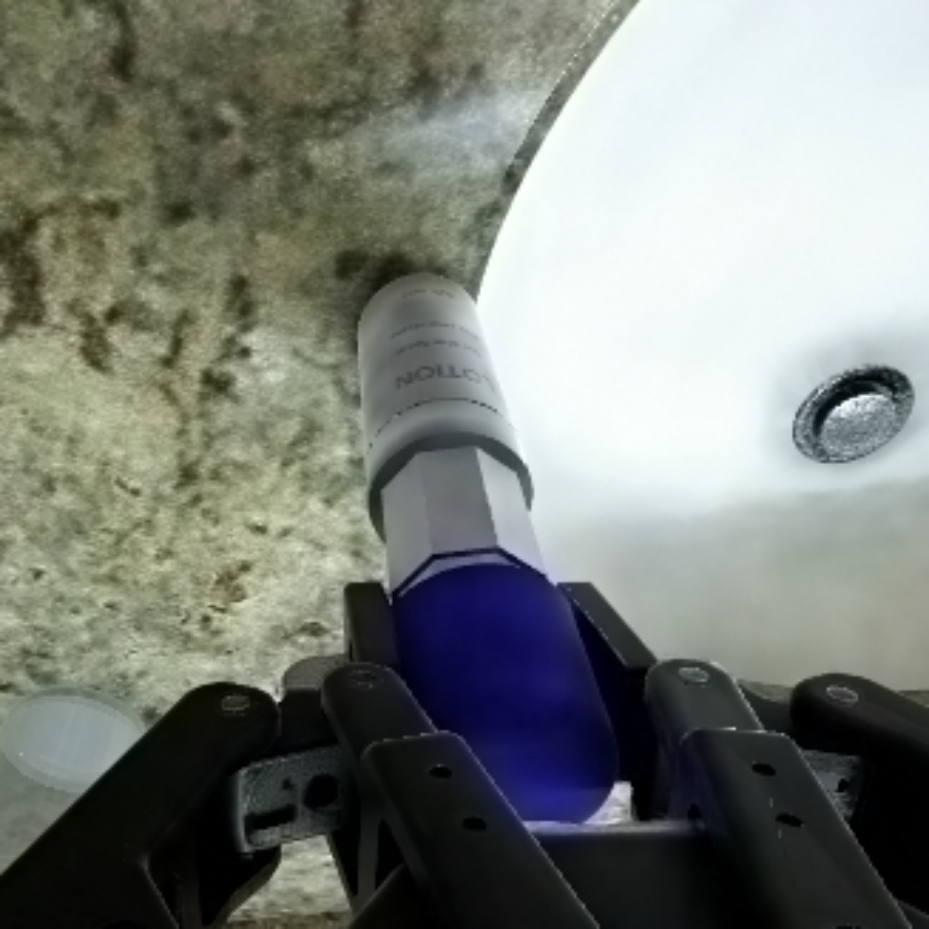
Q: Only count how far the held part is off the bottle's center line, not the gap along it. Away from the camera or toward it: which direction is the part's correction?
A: Toward the camera.

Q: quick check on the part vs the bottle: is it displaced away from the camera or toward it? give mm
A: away from the camera, 4.7 mm

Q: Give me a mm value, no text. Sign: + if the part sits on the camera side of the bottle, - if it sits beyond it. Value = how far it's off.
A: -4.7
